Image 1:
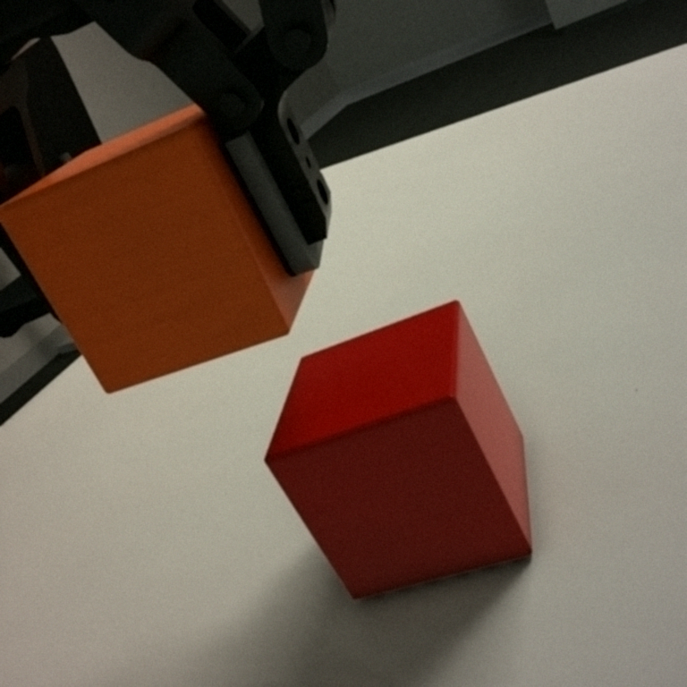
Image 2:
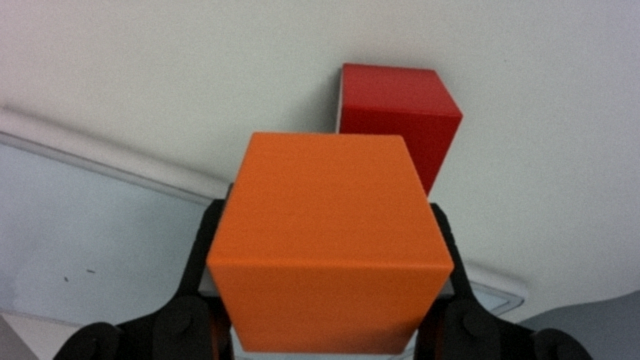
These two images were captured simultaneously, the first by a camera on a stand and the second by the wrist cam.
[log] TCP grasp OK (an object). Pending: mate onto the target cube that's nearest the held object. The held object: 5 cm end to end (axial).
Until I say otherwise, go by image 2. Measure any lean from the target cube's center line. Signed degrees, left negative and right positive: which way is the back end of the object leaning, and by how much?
+4°
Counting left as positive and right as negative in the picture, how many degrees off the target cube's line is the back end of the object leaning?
-4°
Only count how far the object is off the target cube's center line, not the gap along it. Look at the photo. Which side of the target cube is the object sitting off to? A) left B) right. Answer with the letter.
A
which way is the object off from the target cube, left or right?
left
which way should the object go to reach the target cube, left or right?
right
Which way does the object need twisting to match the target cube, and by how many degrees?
Clockwise, 2°
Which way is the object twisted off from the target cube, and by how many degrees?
Counterclockwise, 2°
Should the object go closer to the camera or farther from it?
Farther
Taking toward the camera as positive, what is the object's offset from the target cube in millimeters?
8.8 mm
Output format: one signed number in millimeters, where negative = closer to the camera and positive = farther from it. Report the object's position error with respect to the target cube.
-8.8
